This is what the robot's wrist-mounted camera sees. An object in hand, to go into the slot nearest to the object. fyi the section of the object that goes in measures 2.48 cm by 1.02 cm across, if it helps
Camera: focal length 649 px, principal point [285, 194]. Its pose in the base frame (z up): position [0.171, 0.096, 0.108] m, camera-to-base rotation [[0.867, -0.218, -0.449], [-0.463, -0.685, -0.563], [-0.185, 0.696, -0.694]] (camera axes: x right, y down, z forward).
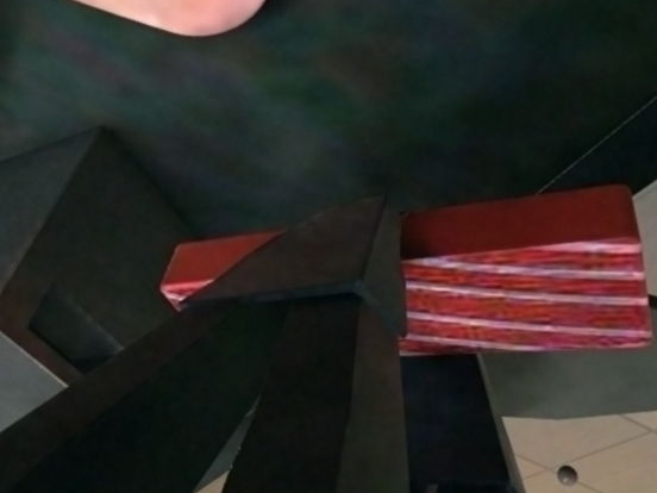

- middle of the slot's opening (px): [82, 341]
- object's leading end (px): [199, 305]
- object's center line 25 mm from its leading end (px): [319, 295]
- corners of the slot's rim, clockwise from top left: [52, 281], [129, 352], [110, 398], [26, 327]
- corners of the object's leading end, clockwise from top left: [174, 242], [236, 320], [222, 364], [155, 287]
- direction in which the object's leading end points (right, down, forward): [-0.89, 0.14, 0.44]
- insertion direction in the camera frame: [-0.87, 0.22, 0.45]
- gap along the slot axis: 27.0 mm
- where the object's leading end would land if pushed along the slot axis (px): [94, 323]
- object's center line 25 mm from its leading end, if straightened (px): [316, 284]
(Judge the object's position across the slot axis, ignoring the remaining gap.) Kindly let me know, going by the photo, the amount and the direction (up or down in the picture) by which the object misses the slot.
Up, 3.1 mm
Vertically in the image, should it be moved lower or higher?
Lower
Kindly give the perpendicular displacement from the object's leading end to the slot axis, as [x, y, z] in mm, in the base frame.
[0.0, 0.9, 4.9]
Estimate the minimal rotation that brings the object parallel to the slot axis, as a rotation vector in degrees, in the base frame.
[0, 2, 4]
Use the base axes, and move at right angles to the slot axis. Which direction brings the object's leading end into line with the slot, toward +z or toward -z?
+z
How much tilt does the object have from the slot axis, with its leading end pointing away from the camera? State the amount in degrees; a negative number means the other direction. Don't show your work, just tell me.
-2
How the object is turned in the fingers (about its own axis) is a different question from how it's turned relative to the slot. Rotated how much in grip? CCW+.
+2°
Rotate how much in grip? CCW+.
-2°
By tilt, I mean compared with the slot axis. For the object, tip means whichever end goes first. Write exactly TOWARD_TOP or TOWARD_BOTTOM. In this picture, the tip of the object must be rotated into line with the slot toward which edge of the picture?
TOWARD_BOTTOM
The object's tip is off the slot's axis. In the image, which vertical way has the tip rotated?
Up
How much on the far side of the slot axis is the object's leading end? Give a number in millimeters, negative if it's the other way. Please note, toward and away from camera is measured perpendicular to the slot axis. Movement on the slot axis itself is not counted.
3.9
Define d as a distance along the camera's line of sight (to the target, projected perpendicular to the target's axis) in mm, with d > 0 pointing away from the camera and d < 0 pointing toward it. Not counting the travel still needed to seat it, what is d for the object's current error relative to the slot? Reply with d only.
3.9
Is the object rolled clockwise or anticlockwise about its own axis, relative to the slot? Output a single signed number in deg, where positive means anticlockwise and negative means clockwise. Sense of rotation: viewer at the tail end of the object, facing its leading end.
1
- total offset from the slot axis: 5.0 mm
